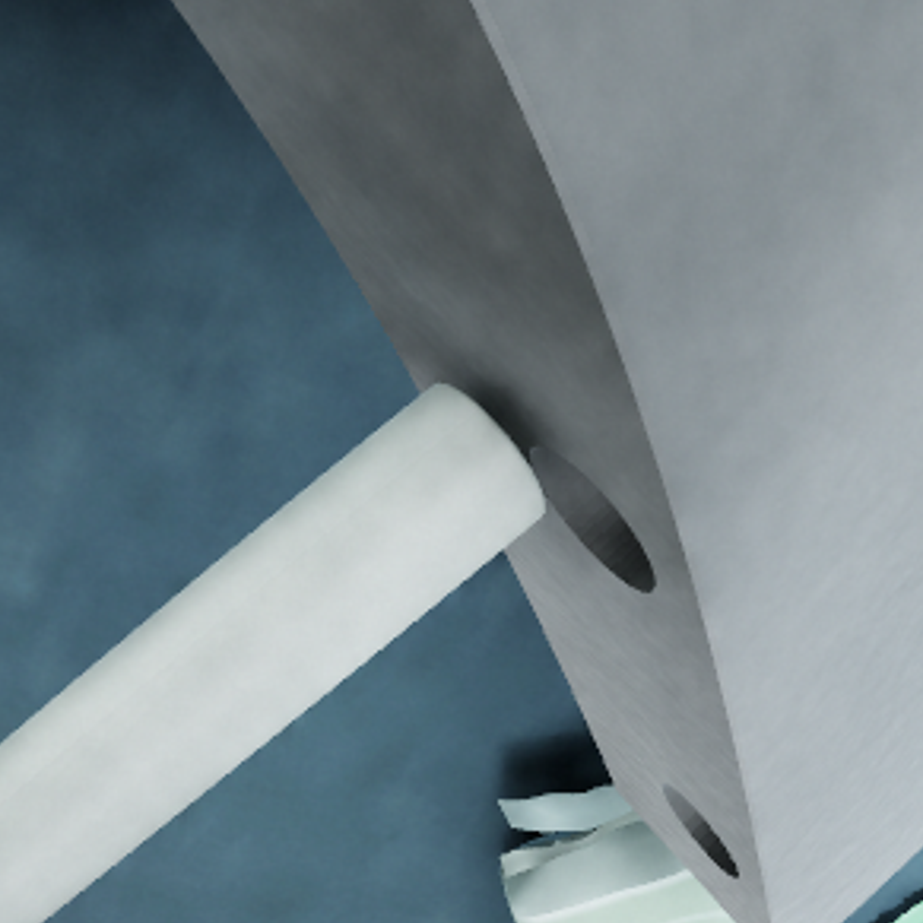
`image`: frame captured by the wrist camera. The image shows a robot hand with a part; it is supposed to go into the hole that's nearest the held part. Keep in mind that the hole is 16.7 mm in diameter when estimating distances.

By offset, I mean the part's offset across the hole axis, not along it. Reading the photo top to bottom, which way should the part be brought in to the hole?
Toward the bottom

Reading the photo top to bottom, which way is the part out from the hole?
Toward the top

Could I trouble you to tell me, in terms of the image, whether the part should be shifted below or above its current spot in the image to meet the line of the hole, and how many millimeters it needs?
Below, 10.7 mm
